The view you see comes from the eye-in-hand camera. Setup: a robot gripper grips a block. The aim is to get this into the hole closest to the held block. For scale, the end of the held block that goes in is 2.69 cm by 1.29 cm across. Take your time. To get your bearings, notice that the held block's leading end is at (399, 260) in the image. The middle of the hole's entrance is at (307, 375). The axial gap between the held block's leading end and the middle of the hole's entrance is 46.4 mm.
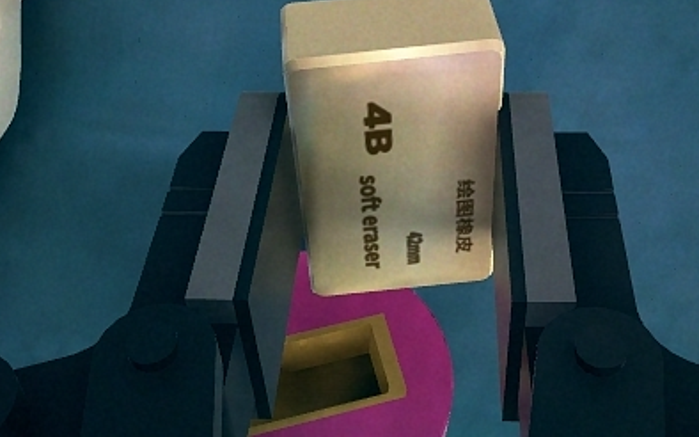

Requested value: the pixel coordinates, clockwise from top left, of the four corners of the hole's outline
(224, 358), (370, 323), (390, 392), (238, 430)
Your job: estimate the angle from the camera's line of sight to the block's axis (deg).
42°
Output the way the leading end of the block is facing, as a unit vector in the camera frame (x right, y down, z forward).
[0.03, 0.74, 0.67]
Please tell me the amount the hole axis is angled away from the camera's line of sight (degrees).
25°
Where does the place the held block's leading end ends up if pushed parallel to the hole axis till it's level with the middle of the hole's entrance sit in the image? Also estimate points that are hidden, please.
(389, 388)
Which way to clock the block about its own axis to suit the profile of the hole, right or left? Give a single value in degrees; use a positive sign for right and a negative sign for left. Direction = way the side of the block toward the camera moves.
+9
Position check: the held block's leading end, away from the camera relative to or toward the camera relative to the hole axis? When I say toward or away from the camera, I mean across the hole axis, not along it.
toward
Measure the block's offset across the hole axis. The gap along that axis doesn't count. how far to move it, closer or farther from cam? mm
farther, 3 mm
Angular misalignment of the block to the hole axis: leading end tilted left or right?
right
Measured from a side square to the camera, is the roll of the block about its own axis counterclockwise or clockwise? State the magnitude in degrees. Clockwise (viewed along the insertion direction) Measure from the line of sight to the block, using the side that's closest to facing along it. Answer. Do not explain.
counterclockwise, 4°
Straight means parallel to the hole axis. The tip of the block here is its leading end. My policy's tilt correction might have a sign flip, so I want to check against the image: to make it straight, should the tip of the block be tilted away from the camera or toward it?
The tip should be tilted away from the camera.
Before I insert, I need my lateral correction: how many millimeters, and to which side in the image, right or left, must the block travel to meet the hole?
16 mm, left
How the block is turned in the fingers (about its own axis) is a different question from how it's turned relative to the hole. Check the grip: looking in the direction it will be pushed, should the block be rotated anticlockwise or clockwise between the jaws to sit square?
It should be rotated clockwise between the jaws.
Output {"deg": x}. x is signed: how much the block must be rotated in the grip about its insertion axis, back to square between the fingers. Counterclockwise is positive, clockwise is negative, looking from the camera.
{"deg": -9}
